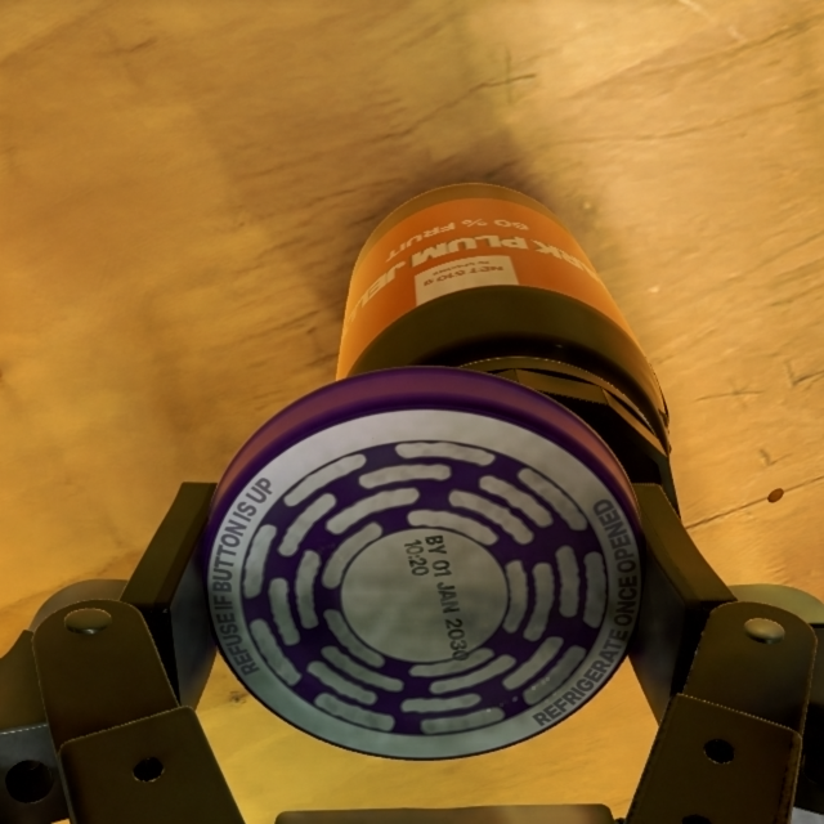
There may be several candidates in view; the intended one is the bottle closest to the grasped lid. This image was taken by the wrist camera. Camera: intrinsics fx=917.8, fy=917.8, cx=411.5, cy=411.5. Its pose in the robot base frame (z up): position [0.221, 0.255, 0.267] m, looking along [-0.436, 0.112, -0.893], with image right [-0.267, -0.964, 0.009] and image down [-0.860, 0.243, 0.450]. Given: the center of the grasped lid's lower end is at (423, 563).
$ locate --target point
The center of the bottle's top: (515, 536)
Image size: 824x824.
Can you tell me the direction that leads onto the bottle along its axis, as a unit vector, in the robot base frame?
[0.00, 0.00, -1.00]
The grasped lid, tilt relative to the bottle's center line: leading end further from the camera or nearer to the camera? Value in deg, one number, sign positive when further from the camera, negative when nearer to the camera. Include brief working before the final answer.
If it were straight, the grasped lid would be seen about 36° from end-on
It's seen about 36° from end-on
Its back end leans 36 - 36 = 0°
Answer: 0
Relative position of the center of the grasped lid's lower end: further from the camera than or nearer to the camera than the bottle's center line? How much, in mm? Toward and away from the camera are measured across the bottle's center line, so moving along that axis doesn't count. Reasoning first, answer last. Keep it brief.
Leading end at (423, 563), bottle at (515, 536)
Gap along the axis ≈ 21.5 mm
Pushed straight on, it lands at (421, 489)
Its miss has a component of 57.6 px nearer to the camera
Scale that way ≈ 4.76 px/mm
Offset = 57.6 / 4.76 = 12.1 mm
Answer: nearer, 12.1 mm
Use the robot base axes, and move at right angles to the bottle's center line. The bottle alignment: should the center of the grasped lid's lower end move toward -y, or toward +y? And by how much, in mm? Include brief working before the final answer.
Move to the right ≈ 15.6 mm, along [-0.14, -0.99, 0.00]
Move further from the camera ≈ 12.1 mm, along [-0.99, 0.14, 0.00]
y: 15.6 × -0.99 + 12.1 × 0.14 = -13.7 mm
Answer: -y, 13.7 mm
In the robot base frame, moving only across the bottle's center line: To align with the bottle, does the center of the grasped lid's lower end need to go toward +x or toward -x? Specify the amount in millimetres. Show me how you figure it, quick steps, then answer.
Move to the right ≈ 15.6 mm, along [-0.14, -0.99, 0.00]
Move further from the camera ≈ 12.1 mm, along [-0.99, 0.14, 0.00]
x: 15.6 × -0.14 + 12.1 × -0.99 = -14.2 mm
Answer: -x, 14.2 mm
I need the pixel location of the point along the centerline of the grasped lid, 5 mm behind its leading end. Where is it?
(424, 583)
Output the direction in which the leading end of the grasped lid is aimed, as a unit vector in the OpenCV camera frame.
[0.00, -0.45, 0.89]
